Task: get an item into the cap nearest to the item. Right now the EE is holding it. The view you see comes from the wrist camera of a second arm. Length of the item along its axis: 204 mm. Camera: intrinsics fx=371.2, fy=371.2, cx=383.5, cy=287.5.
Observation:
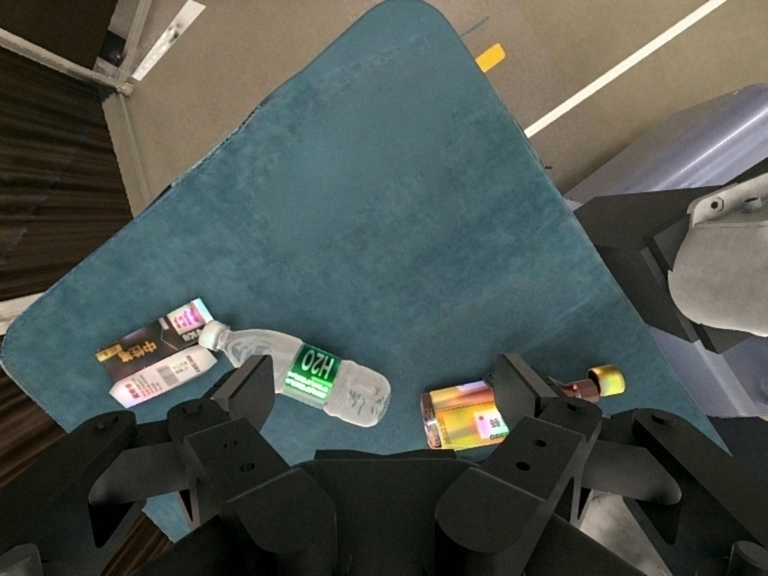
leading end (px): (592, 390)
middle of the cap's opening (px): (594, 382)
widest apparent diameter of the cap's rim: 26 px
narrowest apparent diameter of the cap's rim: 10 px
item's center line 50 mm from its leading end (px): (550, 398)
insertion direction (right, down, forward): [0.98, -0.21, -0.06]
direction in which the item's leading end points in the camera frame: [0.97, -0.22, -0.06]
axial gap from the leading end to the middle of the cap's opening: 3.5 mm
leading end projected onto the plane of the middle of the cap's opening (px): (595, 389)
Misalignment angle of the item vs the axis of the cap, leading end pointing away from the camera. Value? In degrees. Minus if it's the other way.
0.3
